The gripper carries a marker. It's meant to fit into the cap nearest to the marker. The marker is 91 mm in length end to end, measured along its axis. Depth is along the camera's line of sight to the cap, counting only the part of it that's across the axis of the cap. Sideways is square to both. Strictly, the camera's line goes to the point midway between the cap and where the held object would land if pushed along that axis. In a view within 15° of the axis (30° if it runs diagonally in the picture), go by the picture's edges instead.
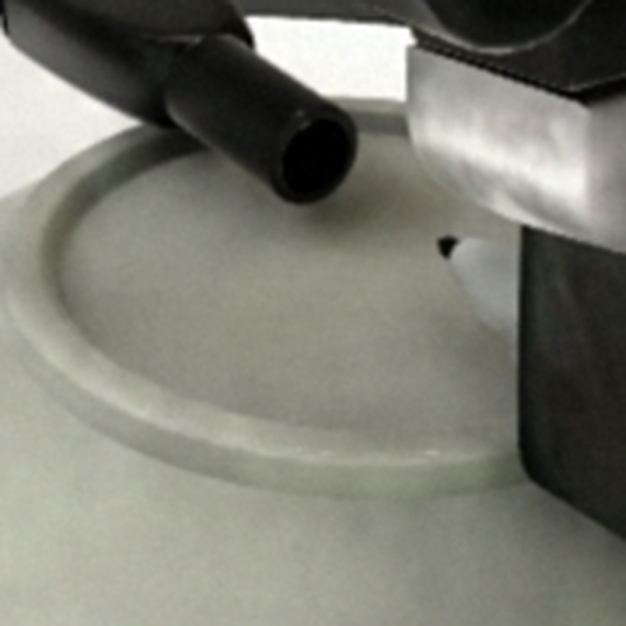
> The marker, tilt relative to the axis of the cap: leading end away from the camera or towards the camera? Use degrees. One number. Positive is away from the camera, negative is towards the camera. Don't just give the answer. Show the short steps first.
If it were straight, the marker would be seen about 50° from end-on
It's seen about 49° from end-on
Its rear end leans 50 - 49 = 1° towards the camera, so its leading end points away from the camera
Answer: 1
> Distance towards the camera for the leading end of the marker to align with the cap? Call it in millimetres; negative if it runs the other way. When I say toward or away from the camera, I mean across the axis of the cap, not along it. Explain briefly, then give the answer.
Leading end at (436, 238), cap at (315, 156)
Gap along the axis ≈ 15.4 mm
Pushed straight in, it lands at (332, 166)
Its miss has a component of 19.4 px away from the camera
Scale that way ≈ 7.74 px/mm
Offset = 19.4 / 7.74 = 2.5 mm
Answer: 2.5
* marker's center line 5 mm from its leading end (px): (473, 264)
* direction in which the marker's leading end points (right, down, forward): [-0.62, -0.44, 0.65]
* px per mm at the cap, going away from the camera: 7.8
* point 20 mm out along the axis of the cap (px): (454, 252)
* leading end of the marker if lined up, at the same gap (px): (420, 229)
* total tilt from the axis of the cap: 1°
